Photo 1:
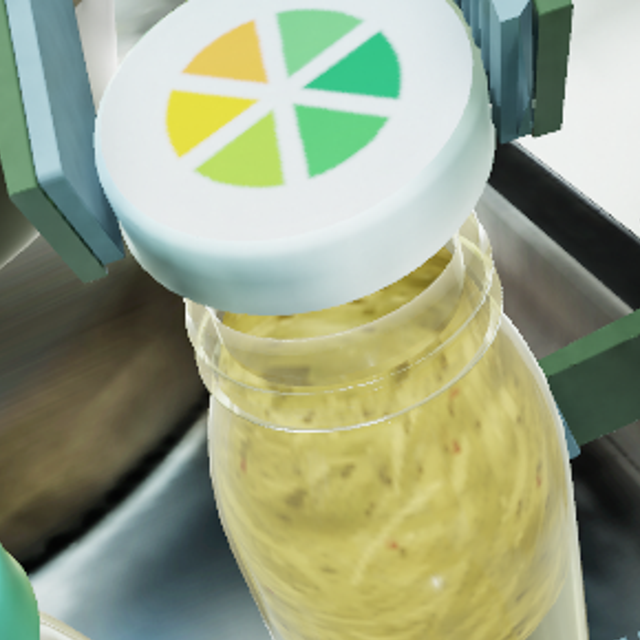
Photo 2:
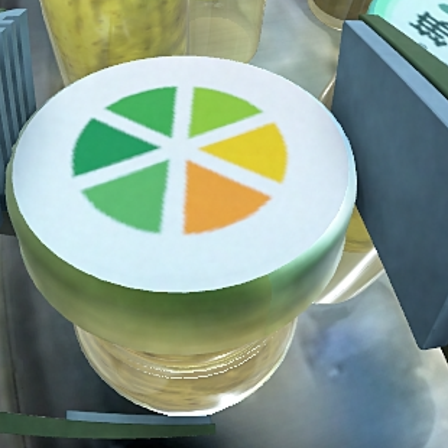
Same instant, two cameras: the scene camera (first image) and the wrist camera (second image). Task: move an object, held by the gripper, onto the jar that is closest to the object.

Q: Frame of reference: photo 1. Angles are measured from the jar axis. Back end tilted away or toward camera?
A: toward
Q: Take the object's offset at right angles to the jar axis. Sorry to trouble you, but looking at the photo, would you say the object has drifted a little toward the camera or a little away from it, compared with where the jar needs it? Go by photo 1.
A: toward
